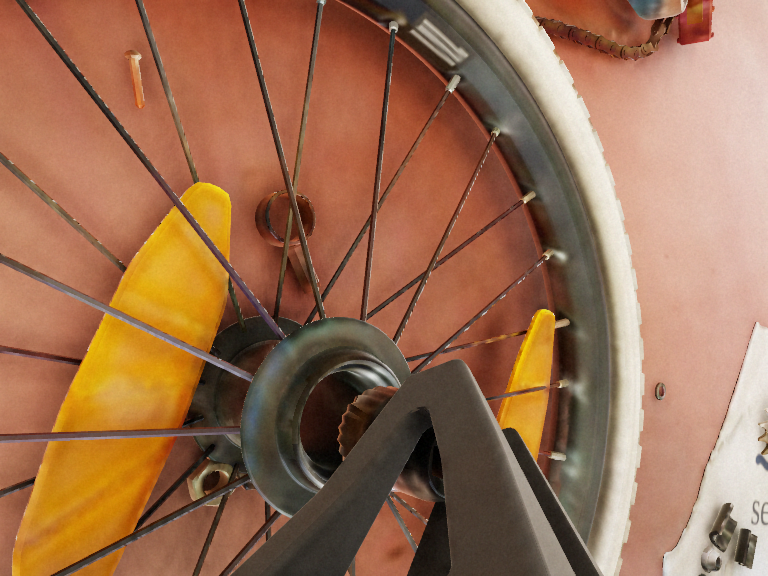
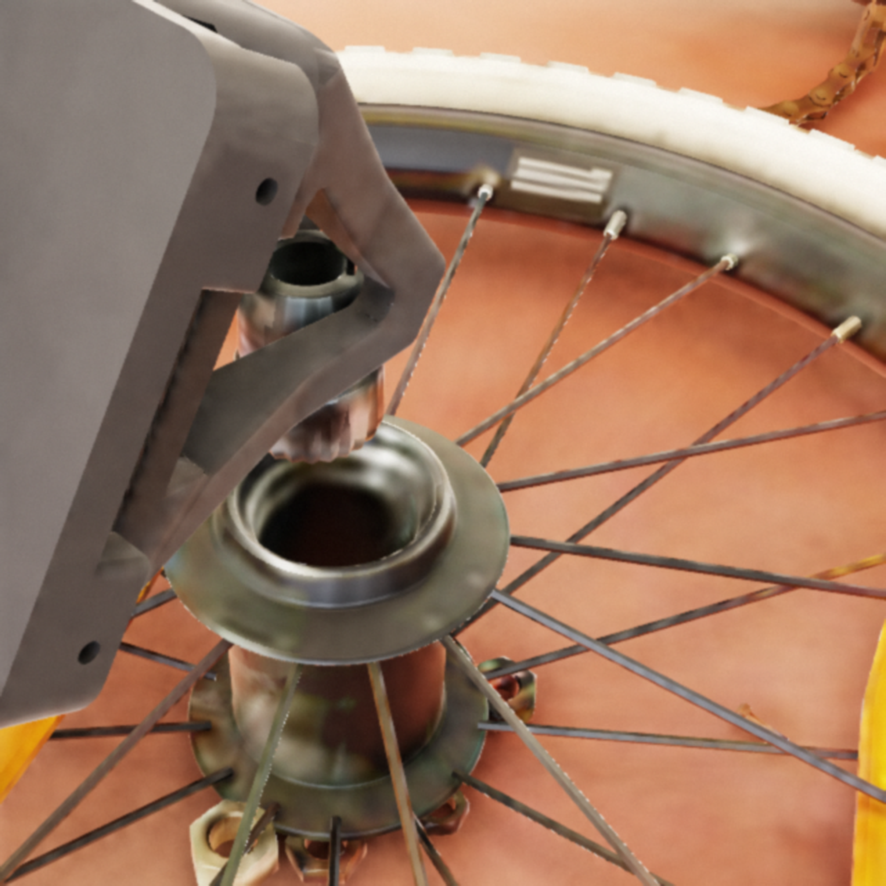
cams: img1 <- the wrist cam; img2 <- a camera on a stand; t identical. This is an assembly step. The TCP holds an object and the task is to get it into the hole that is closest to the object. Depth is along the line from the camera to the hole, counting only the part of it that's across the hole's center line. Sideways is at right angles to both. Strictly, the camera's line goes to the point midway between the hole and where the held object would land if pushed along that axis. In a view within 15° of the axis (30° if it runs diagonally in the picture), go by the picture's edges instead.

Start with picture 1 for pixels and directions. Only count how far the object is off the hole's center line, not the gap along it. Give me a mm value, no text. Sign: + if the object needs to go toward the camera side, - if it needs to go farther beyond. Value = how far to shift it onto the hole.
-4.0
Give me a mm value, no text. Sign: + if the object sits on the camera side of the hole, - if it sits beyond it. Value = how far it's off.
4.0
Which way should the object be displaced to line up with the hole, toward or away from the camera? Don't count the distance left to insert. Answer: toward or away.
away
